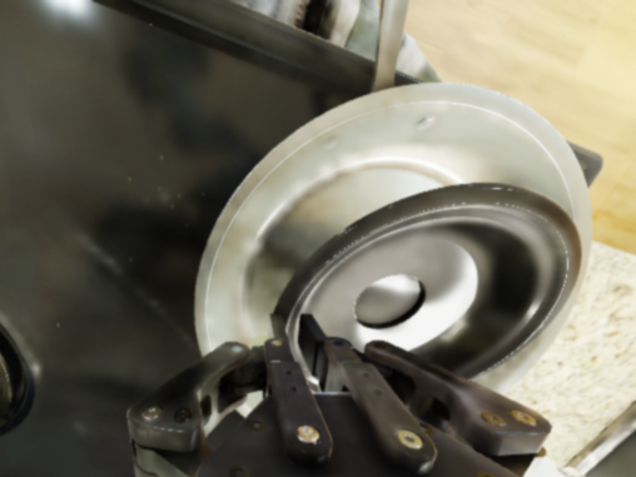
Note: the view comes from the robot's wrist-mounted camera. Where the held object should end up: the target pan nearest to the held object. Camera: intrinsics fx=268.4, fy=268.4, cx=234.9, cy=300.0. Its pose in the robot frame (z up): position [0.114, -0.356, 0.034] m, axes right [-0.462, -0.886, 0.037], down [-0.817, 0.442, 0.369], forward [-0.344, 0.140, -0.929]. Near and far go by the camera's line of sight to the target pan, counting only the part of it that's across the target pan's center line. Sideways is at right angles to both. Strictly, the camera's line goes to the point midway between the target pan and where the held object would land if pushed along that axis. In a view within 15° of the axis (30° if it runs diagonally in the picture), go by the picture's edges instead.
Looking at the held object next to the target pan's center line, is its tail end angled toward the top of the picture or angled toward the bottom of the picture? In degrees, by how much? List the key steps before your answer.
Leading end at [385, 299]
30 mm back along its center line: [407, 326]
If it were straight, that would be at [411, 316]
The difference has a component of 10.2 px toward the bottom of the picture
At about 1.61 px/mm, that's 10.2 / 1.61 = 6.3 mm
Its tail end leans asin(6.3 / 30) = 12° that way, so its leading end points toward the top of the picture
=> down, 12 deg
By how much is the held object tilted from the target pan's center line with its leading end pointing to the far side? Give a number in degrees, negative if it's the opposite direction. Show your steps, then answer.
If it were straight, the held object would be seen about 38° from end-on
It's seen about 47° from end-on
Its tail end leans 47 - 38 = 9° to the far side, so its leading end points to the near side
=> -9
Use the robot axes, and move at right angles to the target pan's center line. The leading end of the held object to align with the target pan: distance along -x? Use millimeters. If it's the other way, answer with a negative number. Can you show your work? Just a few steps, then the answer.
Move toward the bottom of the picture ≈ 5.0 mm, along [-0.50, 0.87, 0.00]
Move to the far side ≈ 20.3 mm, along [-0.87, -0.50, 0.00]
x: 5.0 × -0.5 + 20.3 × -0.87 = -20.2 mm
=> +20.2
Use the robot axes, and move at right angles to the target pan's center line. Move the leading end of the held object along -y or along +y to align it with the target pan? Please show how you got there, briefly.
Move toward the bottom of the picture ≈ 5.0 mm, along [-0.50, 0.87, 0.00]
Move to the far side ≈ 20.3 mm, along [-0.87, -0.50, 0.00]
y: 5.0 × 0.87 + 20.3 × -0.5 = -5.8 mm
=> -y
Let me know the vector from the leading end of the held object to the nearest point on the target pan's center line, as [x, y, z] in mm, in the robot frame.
[-20.1, -5.7, 0.0]
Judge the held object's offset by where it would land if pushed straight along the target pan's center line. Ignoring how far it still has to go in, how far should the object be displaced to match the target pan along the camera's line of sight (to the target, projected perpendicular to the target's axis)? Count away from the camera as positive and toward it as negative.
+20.3 mm
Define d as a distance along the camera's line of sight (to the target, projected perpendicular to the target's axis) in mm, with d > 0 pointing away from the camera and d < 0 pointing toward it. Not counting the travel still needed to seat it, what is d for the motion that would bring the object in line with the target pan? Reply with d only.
20.3
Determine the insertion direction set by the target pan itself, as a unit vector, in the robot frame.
[0.00, 0.00, -1.00]
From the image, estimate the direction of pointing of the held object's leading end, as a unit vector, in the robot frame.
[0.23, -0.12, -0.97]
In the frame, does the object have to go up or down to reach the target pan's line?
It has to go down in the frame.
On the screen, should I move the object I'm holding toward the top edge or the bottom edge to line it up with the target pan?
bottom
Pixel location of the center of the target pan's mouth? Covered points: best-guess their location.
[387, 309]
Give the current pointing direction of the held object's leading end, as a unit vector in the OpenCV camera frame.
[-0.04, -0.59, 0.80]
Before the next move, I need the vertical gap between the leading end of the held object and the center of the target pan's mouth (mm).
16.9 mm
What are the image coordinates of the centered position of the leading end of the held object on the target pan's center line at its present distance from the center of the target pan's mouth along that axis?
[399, 317]
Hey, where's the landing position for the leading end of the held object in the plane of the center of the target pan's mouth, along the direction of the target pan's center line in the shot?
[374, 292]
